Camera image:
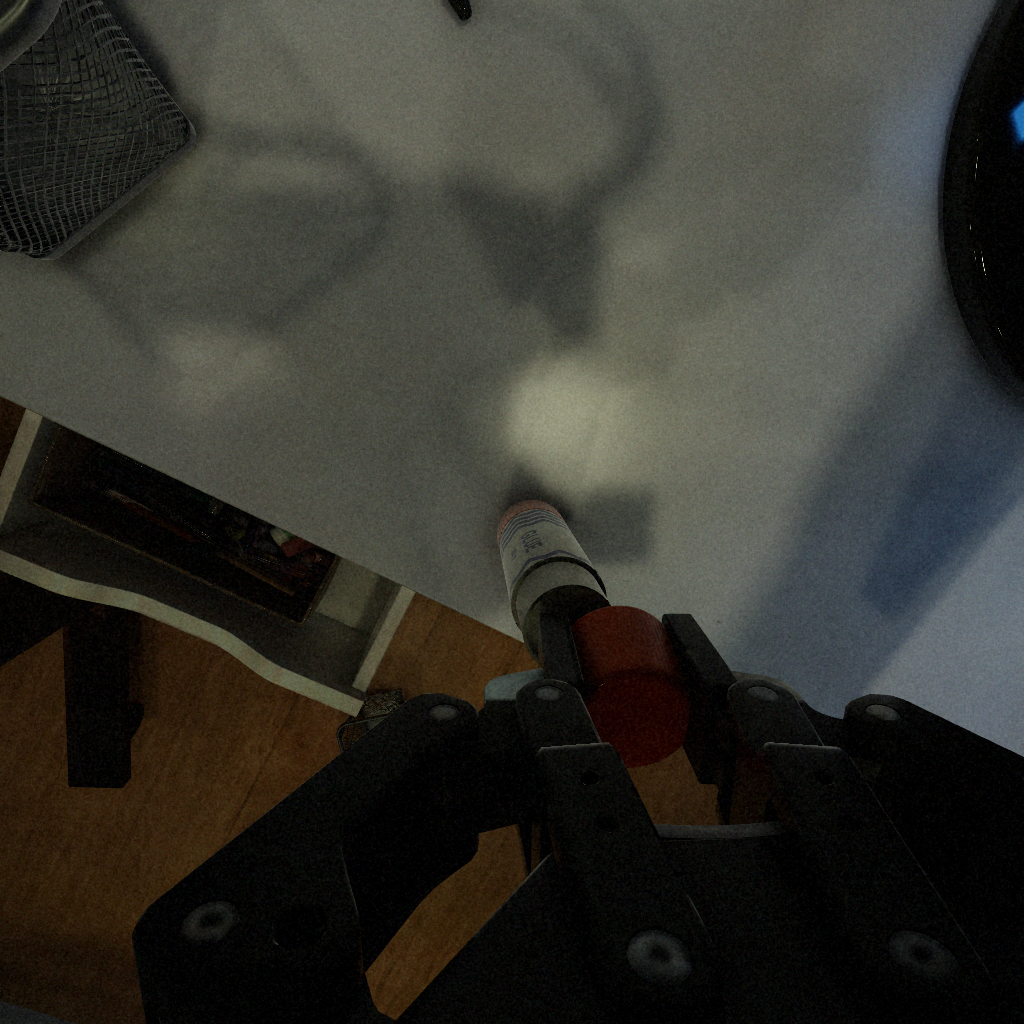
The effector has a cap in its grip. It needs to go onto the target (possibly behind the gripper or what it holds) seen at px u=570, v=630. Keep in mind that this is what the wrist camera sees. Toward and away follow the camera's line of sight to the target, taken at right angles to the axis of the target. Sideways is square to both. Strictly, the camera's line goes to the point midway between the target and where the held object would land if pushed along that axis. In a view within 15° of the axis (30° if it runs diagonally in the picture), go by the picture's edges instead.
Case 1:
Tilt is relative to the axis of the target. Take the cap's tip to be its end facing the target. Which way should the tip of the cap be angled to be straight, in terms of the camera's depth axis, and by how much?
Away from the camera, 9.7°

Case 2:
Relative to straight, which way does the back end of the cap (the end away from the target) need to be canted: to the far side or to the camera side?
Camera side

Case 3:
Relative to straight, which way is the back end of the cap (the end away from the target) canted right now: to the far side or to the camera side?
Far side

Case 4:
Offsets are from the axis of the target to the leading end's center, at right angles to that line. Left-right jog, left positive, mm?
7.6 mm

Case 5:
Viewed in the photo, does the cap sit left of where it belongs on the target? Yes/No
No

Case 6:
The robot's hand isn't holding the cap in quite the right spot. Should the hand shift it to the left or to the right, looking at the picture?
It should shift it to the left.

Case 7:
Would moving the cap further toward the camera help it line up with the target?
Yes

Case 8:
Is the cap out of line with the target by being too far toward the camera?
No

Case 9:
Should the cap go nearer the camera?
Yes

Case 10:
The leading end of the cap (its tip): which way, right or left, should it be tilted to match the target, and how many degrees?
Left, 7.4°

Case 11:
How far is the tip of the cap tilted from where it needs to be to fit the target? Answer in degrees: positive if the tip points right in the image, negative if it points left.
+7.4°

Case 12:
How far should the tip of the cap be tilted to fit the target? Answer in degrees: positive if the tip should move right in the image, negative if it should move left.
-7.4°
